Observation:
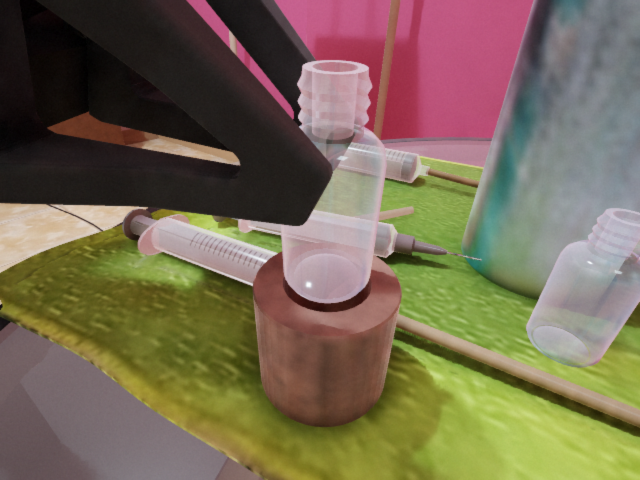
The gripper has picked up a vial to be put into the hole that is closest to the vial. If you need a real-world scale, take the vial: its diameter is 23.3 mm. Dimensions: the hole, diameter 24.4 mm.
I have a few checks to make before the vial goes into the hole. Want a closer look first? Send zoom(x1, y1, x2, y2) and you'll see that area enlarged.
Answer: zoom(160, 40, 520, 400)
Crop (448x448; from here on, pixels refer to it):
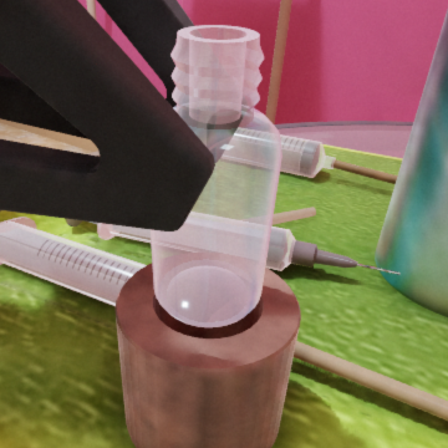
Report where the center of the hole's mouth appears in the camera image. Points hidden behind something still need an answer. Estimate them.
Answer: (208, 299)
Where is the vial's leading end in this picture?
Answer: (207, 292)
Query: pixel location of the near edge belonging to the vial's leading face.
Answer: (205, 331)
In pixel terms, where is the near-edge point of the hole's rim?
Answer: (206, 338)
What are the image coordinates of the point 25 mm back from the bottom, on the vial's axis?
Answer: (211, 193)
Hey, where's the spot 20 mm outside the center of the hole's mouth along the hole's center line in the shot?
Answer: (212, 219)
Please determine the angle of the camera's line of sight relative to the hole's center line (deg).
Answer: 52
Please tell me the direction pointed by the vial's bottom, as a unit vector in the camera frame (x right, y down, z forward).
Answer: [-0.02, 0.79, 0.62]
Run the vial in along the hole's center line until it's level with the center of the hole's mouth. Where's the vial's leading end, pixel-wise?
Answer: (207, 297)
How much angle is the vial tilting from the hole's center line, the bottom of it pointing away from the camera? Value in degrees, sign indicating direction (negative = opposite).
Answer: 6
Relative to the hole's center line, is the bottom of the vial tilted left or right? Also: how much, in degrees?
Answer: 0 deg
